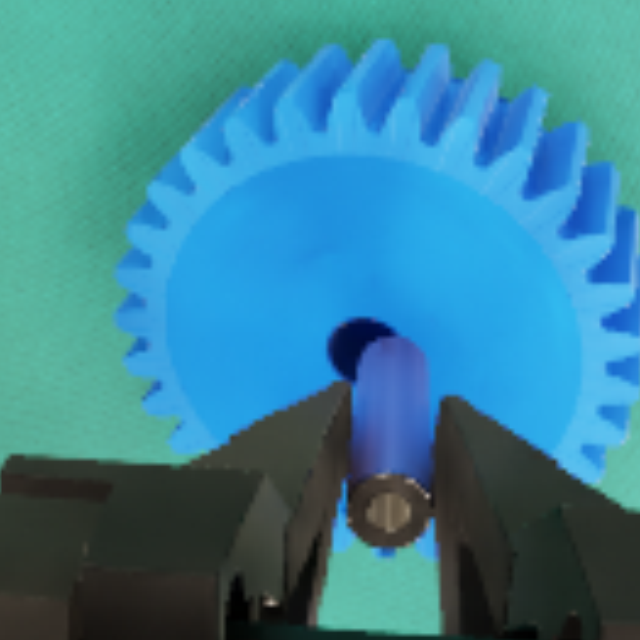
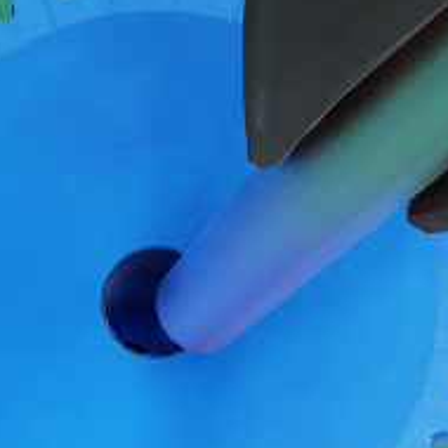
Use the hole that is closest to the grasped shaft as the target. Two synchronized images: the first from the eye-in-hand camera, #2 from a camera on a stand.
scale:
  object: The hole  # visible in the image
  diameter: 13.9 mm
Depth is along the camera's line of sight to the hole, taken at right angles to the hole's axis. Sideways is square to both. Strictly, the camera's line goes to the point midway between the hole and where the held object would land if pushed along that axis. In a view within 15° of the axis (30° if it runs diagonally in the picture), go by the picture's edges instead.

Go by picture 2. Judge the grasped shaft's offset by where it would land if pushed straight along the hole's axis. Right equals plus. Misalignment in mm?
5.3 mm

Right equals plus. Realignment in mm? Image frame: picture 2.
-5.3 mm

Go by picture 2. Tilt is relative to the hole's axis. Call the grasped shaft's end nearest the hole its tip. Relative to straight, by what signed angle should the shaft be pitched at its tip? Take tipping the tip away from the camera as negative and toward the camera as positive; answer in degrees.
-13°

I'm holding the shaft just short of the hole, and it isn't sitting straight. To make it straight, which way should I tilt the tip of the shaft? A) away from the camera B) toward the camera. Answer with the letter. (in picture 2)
A

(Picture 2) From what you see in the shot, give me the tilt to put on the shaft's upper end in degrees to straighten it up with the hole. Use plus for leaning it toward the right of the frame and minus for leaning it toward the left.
-8°
